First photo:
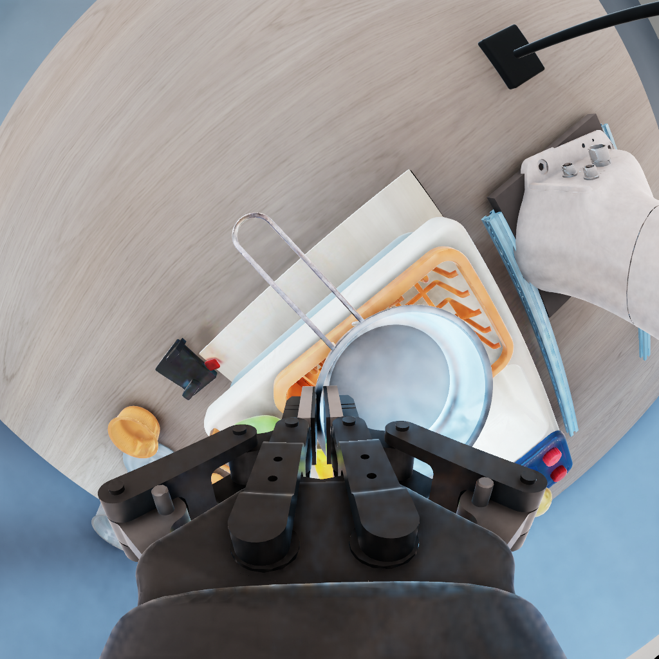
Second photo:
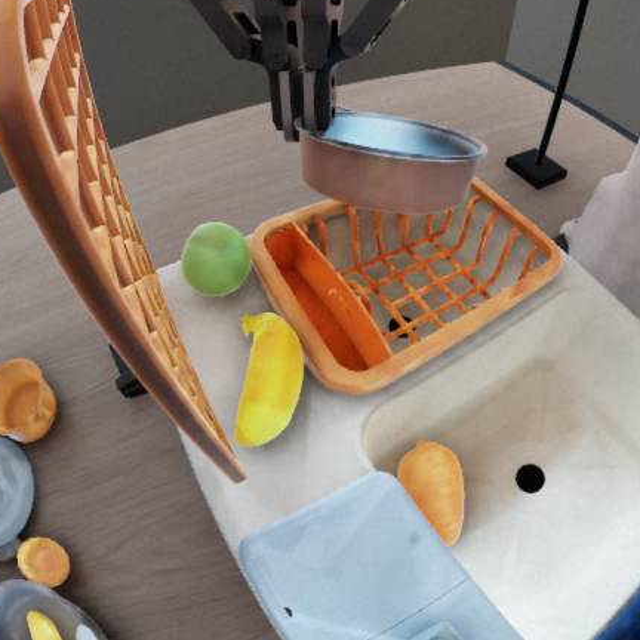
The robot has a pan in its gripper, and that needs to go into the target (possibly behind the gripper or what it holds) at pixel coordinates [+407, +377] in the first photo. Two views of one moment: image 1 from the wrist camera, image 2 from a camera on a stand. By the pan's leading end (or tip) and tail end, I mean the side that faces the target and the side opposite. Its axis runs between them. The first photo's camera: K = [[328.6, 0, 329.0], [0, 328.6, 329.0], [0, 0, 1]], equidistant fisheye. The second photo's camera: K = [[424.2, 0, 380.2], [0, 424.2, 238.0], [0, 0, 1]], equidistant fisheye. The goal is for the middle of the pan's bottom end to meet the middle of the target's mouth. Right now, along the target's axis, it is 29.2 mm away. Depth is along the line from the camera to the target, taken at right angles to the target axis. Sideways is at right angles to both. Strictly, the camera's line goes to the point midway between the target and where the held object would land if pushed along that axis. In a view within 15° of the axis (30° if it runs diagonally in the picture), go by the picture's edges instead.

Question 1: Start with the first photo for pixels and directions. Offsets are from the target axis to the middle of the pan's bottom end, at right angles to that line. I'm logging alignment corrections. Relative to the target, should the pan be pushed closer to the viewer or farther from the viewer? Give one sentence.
It should be pushed farther from the viewer.
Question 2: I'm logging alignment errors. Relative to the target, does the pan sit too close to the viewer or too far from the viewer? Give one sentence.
It sits too close to the viewer.
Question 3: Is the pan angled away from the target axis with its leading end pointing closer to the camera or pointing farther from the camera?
Farther
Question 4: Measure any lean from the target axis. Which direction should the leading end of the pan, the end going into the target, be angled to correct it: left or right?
right
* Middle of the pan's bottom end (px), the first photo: (392, 389)
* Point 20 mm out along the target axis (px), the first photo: (417, 394)
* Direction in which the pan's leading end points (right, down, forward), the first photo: [-0.16, -0.10, 0.98]
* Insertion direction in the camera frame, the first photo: [-0.12, -0.42, 0.90]
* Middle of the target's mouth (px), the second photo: (414, 245)
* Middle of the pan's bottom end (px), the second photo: (383, 184)
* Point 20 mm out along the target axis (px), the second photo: (418, 218)
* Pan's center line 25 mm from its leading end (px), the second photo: (390, 138)
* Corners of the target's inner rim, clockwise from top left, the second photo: (256, 233), (451, 165), (562, 256), (348, 380)
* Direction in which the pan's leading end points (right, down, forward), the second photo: [-0.14, 0.90, 0.42]
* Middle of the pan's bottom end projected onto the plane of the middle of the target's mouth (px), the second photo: (379, 225)
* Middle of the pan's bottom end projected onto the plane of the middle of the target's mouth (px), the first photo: (380, 363)
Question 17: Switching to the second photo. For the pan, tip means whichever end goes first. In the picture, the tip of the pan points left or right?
left
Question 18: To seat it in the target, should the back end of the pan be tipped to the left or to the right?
left
